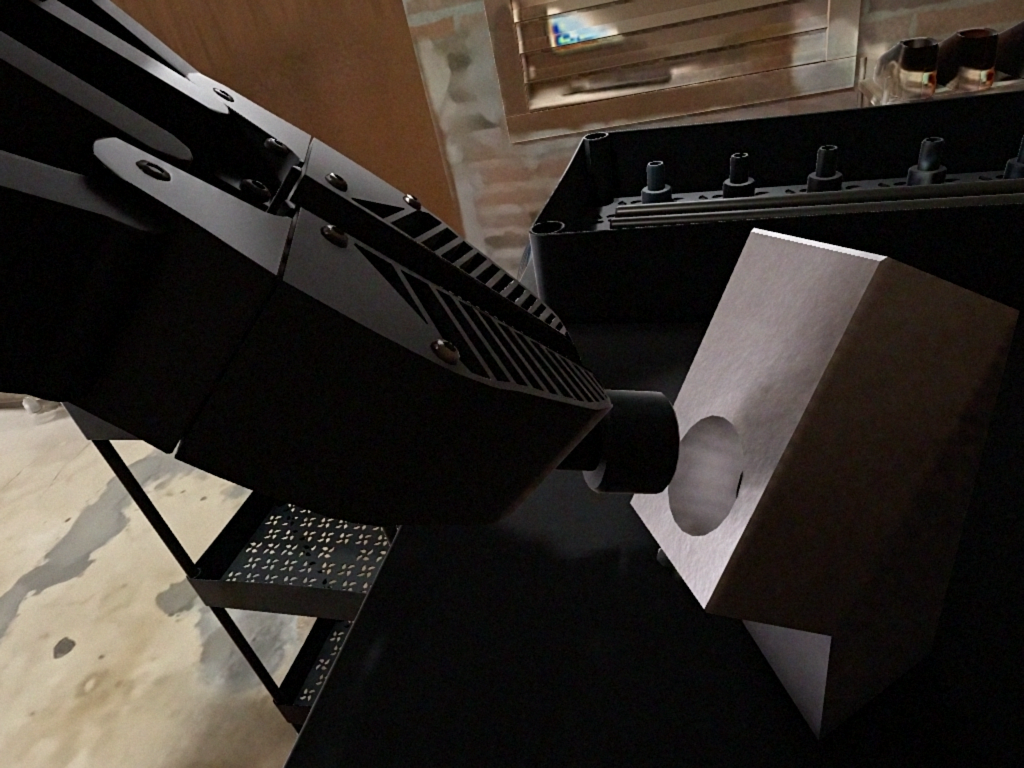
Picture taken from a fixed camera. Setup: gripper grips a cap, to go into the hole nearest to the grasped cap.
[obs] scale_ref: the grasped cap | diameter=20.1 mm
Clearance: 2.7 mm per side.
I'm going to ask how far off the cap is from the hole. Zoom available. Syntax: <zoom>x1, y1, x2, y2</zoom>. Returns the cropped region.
<zoom>510, 290, 850, 630</zoom>
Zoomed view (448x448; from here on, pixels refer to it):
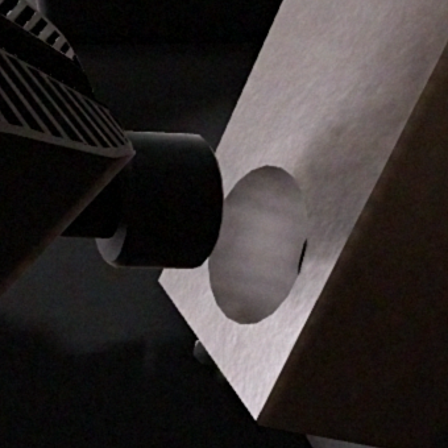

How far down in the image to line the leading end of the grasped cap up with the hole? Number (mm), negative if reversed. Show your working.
Leading end at [197, 200], hole at [253, 243]
Gap along the axis ≈ 13.2 mm
Pushed straight in, it lands at [270, 220]
Its miss has a component of 26.5 px up in the image
Scale that way ≈ 6.35 px/mm
Offset = 26.5 / 6.35 = 4.2 mm
So: 4.2

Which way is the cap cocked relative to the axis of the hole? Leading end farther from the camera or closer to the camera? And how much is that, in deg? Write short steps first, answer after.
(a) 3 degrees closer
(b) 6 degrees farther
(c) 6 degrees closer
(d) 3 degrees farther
Leading end at [197, 200]
10 mm back along its center line: [134, 199]
If it were straight, that would be at [139, 185]
The difference has a component of 3.2 px farther from the camera
At about 2.99 px/mm, that's 3.2 / 2.99 = 1.1 mm
Its back end leans asin(1.1 / 10) = 6° that way, so its leading end points closer to the camera
So: c

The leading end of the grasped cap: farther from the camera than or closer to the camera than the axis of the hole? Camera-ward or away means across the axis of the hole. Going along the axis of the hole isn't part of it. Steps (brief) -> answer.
Leading end at [197, 200], hole at [253, 243]
Gap along the axis ≈ 13.2 mm
Pushed straight in, it lands at [270, 220]
Its miss has a component of 10.6 px closer to the camera
Scale that way ≈ 3.77 px/mm
Offset = 10.6 / 3.77 = 2.8 mm
So: Closer

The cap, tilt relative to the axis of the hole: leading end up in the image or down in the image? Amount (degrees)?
13 degrees up

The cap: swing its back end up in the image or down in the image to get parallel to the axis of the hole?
Up
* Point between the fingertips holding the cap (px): [66, 173]
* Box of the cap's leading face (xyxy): [172, 134, 226, 267]
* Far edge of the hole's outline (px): [212, 231]
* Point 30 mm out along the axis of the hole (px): [84, 199]
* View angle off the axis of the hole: 56 degrees
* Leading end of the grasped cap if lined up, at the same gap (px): [181, 224]
